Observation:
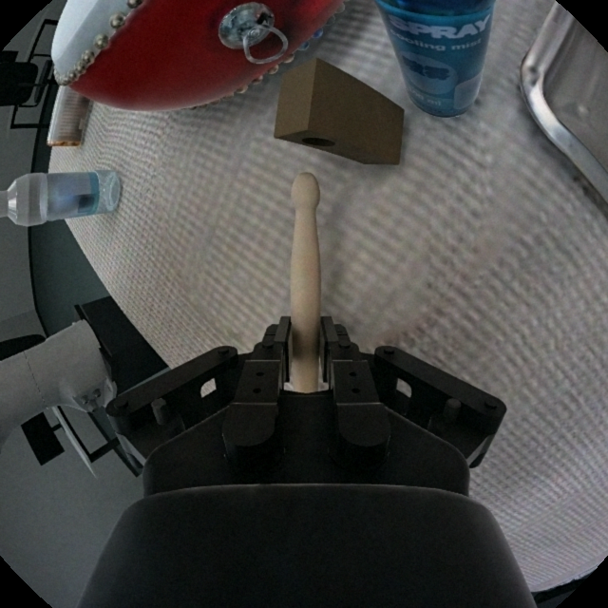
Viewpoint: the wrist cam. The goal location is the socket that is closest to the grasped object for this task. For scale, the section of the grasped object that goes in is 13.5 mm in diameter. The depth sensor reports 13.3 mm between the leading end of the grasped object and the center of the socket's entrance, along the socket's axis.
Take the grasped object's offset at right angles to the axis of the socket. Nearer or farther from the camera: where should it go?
nearer
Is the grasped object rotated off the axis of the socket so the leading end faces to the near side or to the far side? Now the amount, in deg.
near side, 3°
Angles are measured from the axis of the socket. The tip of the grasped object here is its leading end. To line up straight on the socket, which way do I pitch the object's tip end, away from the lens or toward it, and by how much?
Away from the lens, 3°
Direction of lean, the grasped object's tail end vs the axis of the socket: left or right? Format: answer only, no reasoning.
right
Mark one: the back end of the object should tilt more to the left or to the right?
left
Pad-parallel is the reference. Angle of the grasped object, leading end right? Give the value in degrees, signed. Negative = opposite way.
0
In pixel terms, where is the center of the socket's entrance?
(318, 142)
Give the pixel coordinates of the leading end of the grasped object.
(305, 172)
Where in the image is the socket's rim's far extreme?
(317, 145)
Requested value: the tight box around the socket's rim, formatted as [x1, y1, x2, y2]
[301, 137, 335, 146]
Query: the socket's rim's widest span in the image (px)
34 px
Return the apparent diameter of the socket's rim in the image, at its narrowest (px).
8 px
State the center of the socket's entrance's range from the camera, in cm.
12.4 cm
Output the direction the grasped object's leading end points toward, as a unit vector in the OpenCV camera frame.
[0.00, -0.92, -0.39]
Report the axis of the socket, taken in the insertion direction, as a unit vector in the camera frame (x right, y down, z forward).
[0.11, -0.93, -0.35]
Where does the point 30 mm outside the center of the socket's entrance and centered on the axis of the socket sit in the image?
(310, 208)
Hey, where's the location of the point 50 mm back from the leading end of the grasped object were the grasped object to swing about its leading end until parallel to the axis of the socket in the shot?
(294, 275)
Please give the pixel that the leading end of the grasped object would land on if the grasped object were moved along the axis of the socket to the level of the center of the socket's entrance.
(308, 145)
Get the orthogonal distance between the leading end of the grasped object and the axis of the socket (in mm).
9.1 mm
